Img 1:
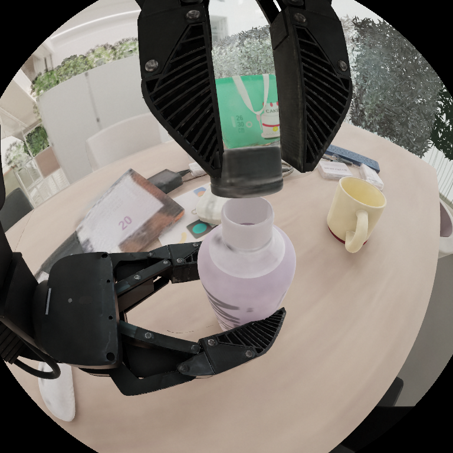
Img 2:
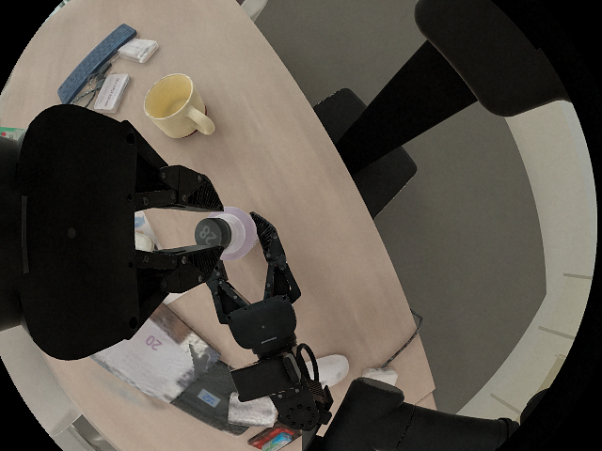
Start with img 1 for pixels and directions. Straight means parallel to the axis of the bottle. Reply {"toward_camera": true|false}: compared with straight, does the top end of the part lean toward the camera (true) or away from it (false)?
{"toward_camera": false}
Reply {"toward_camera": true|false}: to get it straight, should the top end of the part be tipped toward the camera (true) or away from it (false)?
{"toward_camera": true}
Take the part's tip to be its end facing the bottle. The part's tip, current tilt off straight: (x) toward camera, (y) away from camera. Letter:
x
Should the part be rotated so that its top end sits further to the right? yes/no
yes
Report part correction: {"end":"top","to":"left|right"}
{"end":"top","to":"right"}
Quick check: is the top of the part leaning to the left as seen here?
Yes.
